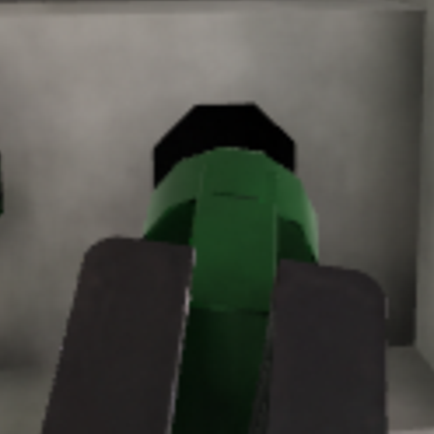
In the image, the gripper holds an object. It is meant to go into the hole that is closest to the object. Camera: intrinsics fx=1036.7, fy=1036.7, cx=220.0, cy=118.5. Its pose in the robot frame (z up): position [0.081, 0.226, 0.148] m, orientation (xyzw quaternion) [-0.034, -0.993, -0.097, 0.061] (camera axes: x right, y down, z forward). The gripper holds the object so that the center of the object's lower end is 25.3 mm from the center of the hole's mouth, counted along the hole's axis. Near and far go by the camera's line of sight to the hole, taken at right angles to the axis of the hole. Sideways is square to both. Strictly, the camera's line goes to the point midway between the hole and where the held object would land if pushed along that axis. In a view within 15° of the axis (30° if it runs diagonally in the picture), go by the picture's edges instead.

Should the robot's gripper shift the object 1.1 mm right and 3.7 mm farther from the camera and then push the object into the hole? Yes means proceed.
No. Tilt the object's tail end 16° right and 8° closer to the camera, pivoting on its leading end. Then make that move, and guide it straight in.
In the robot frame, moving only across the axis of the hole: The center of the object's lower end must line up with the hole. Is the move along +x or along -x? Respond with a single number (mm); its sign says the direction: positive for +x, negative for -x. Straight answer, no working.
-2.5
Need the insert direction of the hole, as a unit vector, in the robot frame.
[0.00, 0.00, -1.00]
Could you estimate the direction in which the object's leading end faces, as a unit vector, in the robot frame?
[-0.20, -0.24, -0.95]
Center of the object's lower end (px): (232, 211)
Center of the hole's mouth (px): (225, 175)
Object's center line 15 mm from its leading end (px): (223, 299)
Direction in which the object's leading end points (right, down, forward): [0.06, -0.43, 0.90]
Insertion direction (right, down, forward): [-0.13, -0.19, 0.97]
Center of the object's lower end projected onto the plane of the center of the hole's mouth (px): (203, 154)
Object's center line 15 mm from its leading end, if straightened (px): (256, 259)
